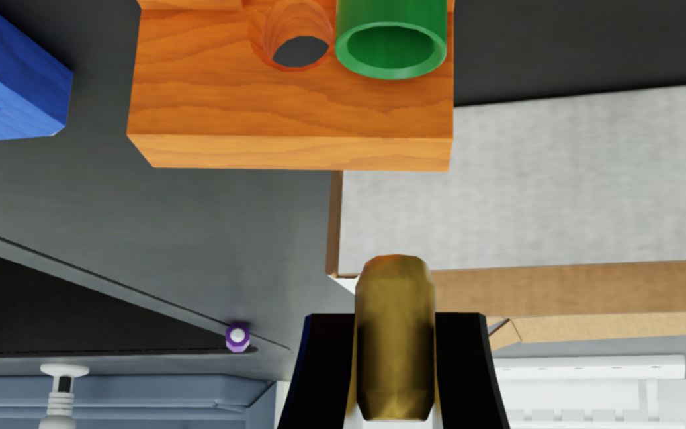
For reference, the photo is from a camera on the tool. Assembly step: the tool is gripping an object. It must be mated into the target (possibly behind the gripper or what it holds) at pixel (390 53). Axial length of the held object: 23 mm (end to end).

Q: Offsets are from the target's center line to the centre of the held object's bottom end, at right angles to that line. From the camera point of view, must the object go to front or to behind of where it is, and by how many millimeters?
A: To behind, 2 mm

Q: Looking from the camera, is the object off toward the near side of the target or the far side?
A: Near side

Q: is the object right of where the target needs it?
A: yes

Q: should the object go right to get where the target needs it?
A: no
